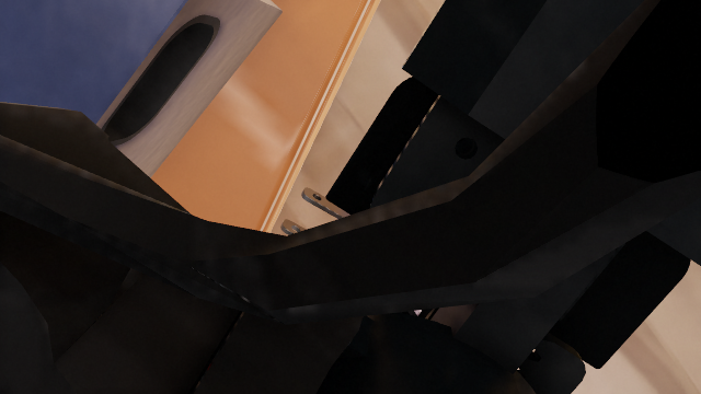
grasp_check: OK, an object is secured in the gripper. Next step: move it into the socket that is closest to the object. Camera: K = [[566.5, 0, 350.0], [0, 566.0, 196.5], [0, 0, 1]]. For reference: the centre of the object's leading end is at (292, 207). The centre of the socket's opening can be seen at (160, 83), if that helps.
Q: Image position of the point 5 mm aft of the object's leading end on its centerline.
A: (306, 215)

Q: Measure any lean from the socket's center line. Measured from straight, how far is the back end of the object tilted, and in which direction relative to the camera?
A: 6°, away from the camera

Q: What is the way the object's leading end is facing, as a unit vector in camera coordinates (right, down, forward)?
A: [-0.85, -0.49, -0.20]

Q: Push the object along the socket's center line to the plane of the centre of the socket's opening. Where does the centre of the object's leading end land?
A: (154, 87)

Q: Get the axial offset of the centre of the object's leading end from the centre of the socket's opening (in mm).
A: 53.4 mm

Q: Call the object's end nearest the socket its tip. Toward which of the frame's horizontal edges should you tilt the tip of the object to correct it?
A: Toward the top edge

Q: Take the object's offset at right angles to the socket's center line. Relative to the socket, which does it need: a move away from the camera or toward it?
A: away

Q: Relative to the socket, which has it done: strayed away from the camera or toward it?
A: toward

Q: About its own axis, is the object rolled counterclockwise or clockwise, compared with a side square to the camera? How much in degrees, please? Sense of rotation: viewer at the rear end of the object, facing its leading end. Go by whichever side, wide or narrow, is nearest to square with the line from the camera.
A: Counterclockwise, 26°

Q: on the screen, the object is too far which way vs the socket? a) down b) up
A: a

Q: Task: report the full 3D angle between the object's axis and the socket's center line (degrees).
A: 13°
